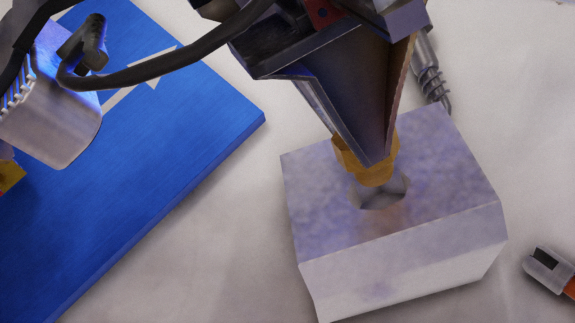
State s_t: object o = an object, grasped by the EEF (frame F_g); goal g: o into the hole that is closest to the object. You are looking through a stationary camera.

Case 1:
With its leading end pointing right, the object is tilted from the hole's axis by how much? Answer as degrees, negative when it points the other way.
-1.1

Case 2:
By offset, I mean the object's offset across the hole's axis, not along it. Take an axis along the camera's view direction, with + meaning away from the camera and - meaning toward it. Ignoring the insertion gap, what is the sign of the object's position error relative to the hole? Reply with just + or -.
+
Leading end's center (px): (375, 176)
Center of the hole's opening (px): (377, 188)
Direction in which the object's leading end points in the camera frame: [0.30, 0.79, 0.54]
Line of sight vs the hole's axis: 52.1 deg

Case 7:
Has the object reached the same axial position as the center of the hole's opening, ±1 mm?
Yes
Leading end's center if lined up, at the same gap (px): (377, 187)
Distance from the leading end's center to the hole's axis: 7.1 mm
